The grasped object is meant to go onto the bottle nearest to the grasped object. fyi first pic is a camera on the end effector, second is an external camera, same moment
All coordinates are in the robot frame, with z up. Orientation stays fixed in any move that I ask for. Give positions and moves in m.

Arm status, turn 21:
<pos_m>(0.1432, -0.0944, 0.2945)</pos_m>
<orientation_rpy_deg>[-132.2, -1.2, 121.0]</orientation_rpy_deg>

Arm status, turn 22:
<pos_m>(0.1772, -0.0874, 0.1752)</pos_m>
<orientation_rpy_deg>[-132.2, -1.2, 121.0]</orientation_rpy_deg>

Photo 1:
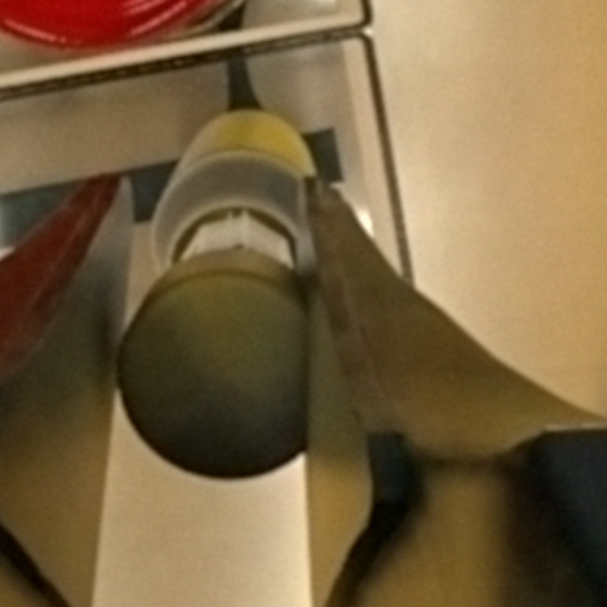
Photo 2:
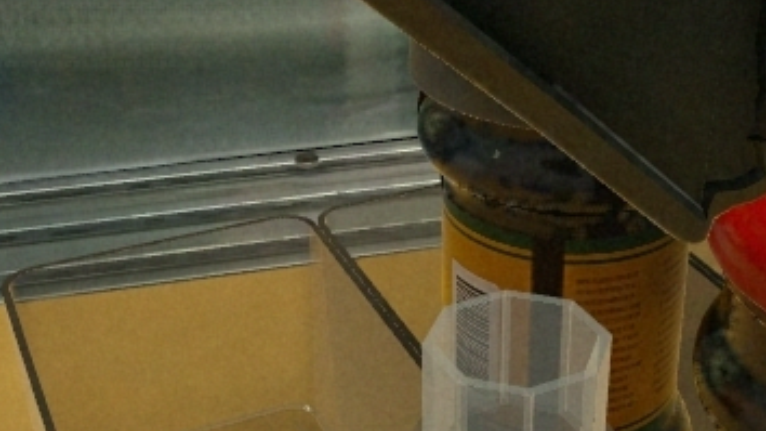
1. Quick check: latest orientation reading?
[-132.2, -1.2, 121.0]
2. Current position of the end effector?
(0.1772, -0.0874, 0.1752)
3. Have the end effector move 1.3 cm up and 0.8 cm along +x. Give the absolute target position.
(0.1852, -0.0874, 0.1882)
